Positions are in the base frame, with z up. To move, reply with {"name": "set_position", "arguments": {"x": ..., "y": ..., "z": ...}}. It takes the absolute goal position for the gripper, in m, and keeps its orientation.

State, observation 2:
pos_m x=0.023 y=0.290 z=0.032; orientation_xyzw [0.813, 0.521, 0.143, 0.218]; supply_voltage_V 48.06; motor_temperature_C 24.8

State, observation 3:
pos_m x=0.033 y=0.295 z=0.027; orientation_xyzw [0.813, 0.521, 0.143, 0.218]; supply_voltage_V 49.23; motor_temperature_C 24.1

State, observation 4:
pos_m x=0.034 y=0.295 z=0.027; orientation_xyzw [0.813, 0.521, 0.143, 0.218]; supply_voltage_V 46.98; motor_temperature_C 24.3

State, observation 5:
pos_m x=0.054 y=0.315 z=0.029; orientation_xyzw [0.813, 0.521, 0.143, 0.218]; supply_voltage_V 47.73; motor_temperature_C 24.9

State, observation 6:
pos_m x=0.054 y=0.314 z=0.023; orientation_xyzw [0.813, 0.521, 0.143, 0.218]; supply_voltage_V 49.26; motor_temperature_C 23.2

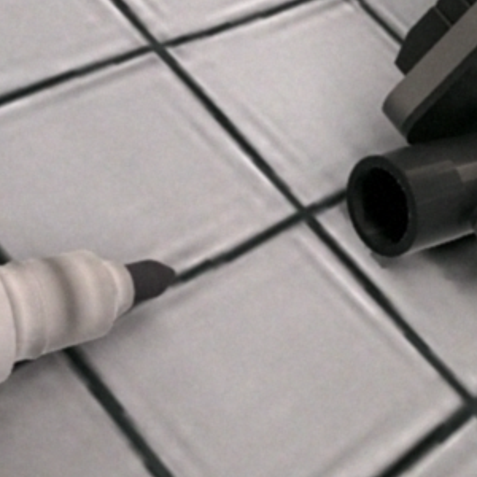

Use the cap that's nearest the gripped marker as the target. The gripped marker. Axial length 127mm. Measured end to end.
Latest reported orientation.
[0.813, 0.521, 0.143, 0.218]
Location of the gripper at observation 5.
x=0.054 y=0.315 z=0.029
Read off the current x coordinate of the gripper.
0.054
